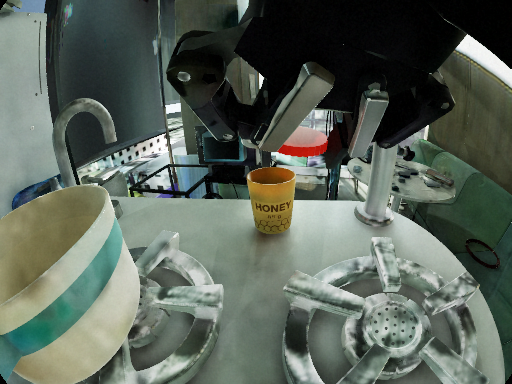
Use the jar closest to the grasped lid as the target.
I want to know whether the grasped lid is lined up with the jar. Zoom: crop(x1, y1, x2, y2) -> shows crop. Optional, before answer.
crop(210, 70, 380, 240)
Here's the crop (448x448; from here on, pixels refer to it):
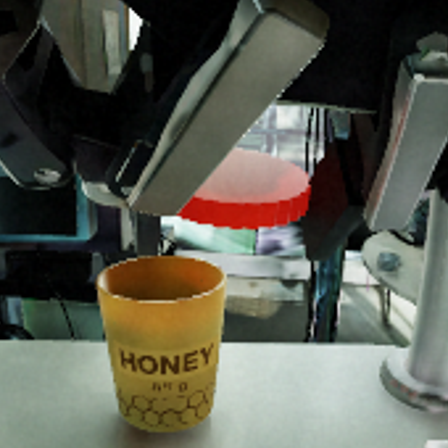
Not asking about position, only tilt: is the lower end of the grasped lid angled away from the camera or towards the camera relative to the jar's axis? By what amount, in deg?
9.7° away
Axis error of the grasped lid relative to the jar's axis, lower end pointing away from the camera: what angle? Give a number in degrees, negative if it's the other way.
9.7
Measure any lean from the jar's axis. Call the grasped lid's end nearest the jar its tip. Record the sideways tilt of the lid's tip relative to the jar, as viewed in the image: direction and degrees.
Left, 3.6°
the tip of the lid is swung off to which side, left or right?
left
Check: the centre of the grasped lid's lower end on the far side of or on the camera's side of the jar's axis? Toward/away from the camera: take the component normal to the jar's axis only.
Camera's side
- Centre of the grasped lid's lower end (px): (229, 194)
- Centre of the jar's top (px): (161, 275)
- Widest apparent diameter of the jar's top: 133 px
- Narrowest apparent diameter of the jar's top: 47 px
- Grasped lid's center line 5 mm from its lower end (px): (230, 179)
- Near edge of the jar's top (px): (157, 302)
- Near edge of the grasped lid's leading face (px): (233, 230)
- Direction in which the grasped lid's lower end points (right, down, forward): [0.01, 0.81, 0.58]
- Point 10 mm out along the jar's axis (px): (160, 248)
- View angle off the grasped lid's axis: 67.6°
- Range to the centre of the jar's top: 19.6 cm
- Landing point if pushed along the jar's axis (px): (228, 284)
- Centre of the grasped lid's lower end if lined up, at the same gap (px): (158, 190)
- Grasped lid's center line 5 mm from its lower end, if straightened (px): (229, 179)
